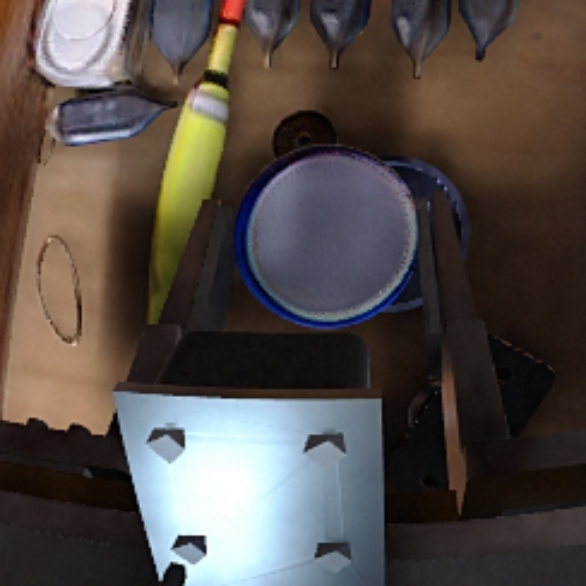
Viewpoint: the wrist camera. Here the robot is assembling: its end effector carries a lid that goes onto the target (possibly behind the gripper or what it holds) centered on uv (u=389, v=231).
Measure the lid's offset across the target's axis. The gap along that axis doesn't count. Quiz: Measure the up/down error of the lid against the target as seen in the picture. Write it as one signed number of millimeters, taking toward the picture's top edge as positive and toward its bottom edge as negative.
-3.6 mm
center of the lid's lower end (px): [326, 237]
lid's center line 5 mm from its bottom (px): [325, 232]
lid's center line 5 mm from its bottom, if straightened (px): [324, 234]
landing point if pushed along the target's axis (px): [335, 246]
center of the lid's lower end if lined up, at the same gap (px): [386, 221]
